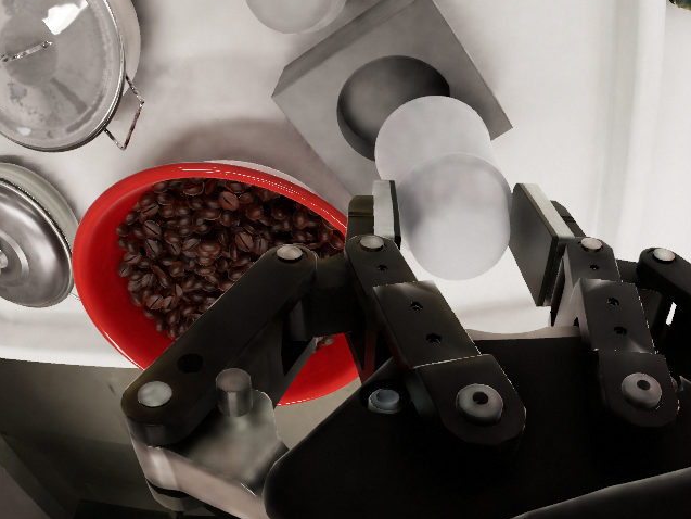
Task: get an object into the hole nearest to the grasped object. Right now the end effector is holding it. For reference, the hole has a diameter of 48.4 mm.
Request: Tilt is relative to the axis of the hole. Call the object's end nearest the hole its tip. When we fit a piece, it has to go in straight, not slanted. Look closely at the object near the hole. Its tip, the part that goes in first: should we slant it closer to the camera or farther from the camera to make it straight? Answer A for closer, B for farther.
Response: A

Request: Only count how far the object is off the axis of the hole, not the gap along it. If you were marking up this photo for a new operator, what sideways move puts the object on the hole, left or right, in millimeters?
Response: Left, 12.0 mm

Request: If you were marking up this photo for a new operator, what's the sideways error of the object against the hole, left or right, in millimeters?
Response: Right, 12.0 mm

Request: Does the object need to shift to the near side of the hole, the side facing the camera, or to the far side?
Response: near

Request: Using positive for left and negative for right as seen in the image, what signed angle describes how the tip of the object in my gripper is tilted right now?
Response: 2°

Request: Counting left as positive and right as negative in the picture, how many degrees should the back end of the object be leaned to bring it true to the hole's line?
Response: 2°
